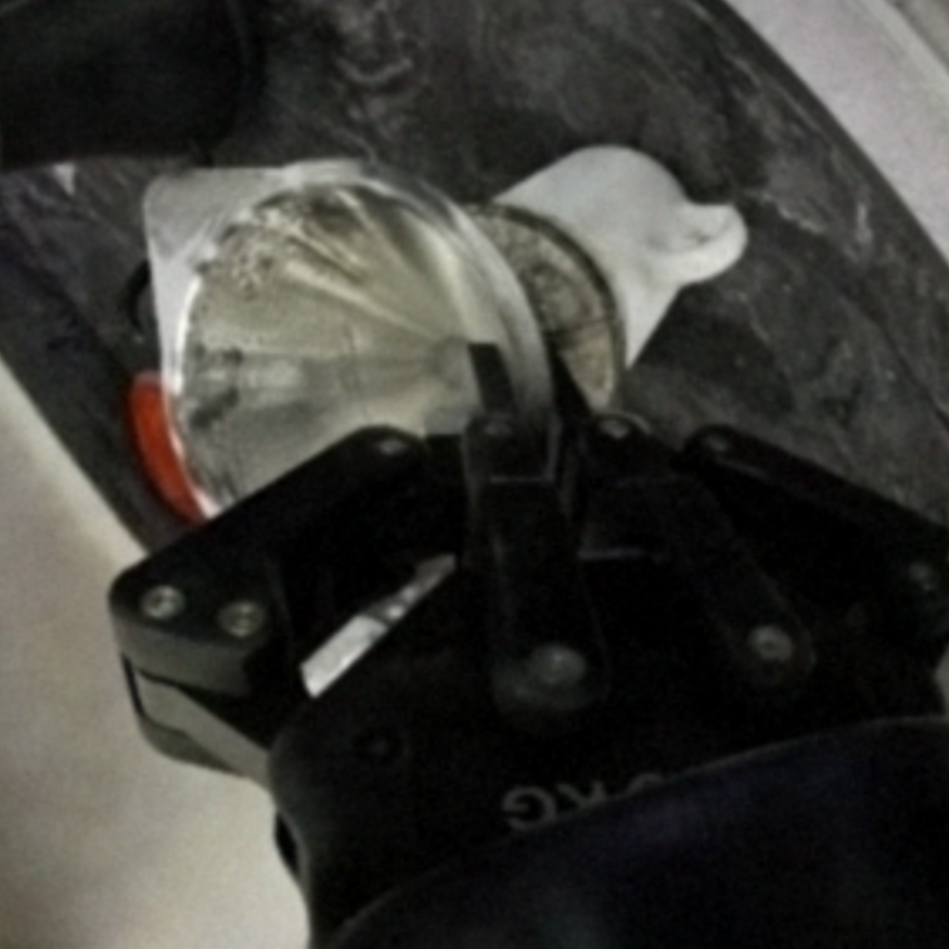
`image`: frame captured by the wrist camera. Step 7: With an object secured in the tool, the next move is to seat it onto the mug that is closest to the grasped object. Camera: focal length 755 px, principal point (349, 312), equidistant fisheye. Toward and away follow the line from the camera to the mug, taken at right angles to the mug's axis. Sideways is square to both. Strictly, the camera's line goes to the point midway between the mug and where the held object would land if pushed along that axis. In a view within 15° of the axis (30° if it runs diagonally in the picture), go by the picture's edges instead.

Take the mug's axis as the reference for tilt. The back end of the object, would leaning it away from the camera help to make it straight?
Yes
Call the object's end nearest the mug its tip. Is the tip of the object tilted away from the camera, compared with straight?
Yes
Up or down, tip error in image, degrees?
Down 11.4°
